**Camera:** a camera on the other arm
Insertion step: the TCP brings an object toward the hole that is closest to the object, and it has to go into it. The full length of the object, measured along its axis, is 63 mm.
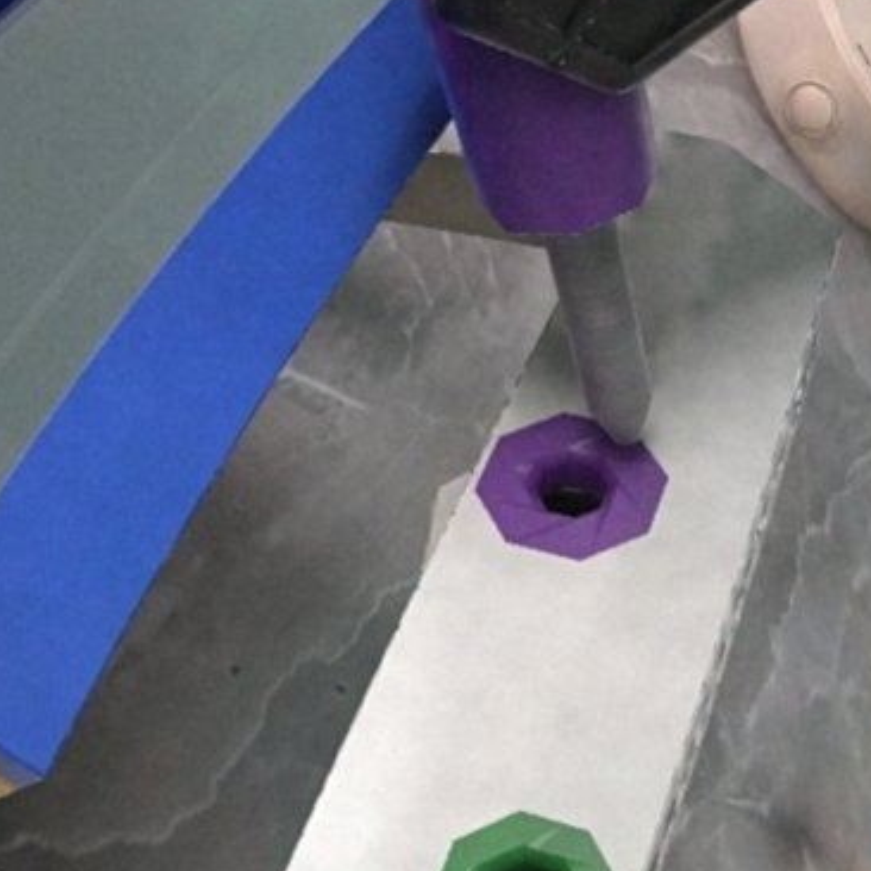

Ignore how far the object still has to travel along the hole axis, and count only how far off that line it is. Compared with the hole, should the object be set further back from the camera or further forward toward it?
Further forward

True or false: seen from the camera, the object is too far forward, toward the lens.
False

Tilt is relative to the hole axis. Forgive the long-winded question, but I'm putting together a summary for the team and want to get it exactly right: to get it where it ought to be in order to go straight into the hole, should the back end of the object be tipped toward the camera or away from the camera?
Toward

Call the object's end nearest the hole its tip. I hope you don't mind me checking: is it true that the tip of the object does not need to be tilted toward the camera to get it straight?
Yes

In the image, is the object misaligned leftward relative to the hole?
No

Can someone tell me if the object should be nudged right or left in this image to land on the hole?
It should be nudged left.

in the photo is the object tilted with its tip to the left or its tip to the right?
right

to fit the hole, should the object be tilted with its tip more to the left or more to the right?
left
